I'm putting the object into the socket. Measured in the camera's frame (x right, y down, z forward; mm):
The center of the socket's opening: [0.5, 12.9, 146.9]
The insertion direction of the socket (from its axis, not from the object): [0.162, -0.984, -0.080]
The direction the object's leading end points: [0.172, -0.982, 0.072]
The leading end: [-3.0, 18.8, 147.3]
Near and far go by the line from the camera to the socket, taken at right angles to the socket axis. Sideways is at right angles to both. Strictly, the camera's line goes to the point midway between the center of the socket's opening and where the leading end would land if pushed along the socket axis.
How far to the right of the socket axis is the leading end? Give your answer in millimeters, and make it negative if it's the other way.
-2.5
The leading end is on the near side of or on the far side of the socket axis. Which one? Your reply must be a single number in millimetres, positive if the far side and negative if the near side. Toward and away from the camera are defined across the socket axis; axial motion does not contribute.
-0.2
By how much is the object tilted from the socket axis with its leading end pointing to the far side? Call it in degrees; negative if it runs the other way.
8.7
